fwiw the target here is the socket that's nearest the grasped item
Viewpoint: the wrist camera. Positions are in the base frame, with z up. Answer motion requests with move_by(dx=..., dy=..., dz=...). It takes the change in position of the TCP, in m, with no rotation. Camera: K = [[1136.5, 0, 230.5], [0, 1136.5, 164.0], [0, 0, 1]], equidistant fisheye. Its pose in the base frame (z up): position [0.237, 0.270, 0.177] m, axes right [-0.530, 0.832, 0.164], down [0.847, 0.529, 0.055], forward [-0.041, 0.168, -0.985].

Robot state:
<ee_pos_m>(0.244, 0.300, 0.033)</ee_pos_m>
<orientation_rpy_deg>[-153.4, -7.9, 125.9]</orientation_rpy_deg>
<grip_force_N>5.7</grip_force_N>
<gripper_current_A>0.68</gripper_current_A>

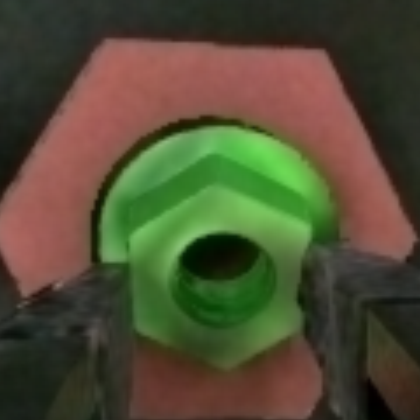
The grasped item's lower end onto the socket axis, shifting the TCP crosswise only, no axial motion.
move_by(dx=0.000, dy=0.000, dz=0.000)
